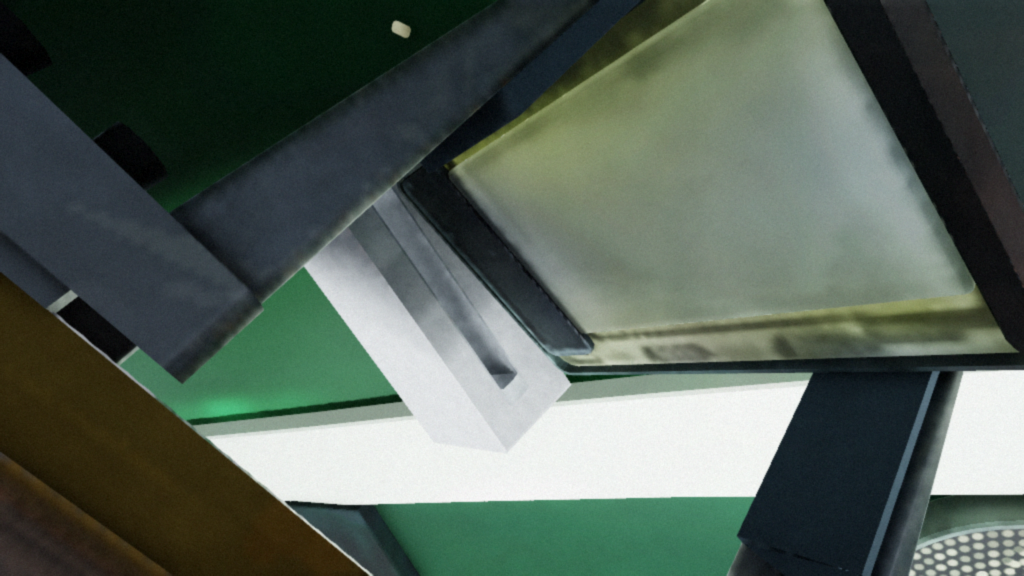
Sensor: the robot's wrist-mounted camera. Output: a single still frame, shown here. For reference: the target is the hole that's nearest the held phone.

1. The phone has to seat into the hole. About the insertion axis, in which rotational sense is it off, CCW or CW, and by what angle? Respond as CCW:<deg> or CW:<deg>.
CCW:10

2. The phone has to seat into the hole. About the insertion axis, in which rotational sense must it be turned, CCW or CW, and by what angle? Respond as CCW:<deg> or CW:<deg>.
CW:10

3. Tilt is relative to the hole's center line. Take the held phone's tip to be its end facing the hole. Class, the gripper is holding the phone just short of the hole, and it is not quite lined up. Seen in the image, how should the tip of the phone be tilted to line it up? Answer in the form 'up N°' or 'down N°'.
down 2°

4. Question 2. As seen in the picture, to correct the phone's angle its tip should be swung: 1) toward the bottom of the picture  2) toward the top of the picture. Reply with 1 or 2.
1

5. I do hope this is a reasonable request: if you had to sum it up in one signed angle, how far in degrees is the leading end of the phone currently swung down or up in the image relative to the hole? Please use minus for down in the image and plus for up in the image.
+2°

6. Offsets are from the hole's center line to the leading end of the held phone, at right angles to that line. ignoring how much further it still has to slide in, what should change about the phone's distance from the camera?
make it closer

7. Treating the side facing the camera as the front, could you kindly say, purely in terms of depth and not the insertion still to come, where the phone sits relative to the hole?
Behind it

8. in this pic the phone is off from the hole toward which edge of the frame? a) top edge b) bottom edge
b

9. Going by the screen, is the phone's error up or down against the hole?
The error is down on the screen.

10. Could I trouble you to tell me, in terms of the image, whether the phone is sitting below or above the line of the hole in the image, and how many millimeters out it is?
Below, 1.4 mm
